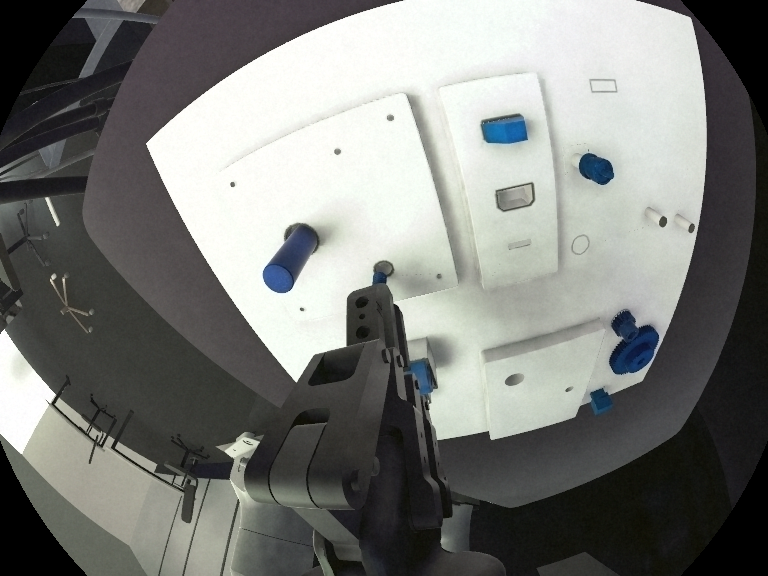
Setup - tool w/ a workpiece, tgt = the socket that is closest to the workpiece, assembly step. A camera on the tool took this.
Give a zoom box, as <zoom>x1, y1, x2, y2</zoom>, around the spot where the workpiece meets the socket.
<zoom>340, 220, 440, 320</zoom>
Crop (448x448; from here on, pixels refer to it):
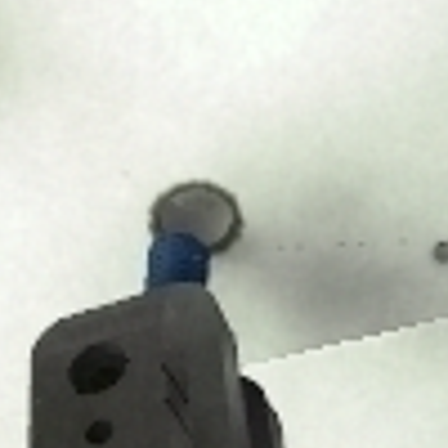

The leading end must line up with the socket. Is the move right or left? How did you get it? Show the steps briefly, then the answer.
Leading end at (179, 251), socket at (195, 222)
Gap along the axis ≈ 2.3 mm
Pushed straight in, it lands at (180, 241)
Its miss has a component of 13.1 px left
Scale that way ≈ 7.87 px/mm
Offset = 13.1 / 7.87 = 1.7 mm
So: Right

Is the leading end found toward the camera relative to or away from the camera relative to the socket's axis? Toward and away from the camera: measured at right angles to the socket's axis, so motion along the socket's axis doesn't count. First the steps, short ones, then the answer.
Leading end at (179, 251), socket at (195, 222)
Gap along the axis ≈ 2.3 mm
Pushed straight in, it lands at (180, 241)
Its miss has a component of 21.2 px away from the camera
Scale that way ≈ 6.66 px/mm
Offset = 21.2 / 6.66 = 3.2 mm
So: Away
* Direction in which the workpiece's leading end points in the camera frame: [0.06, -0.77, 0.64]
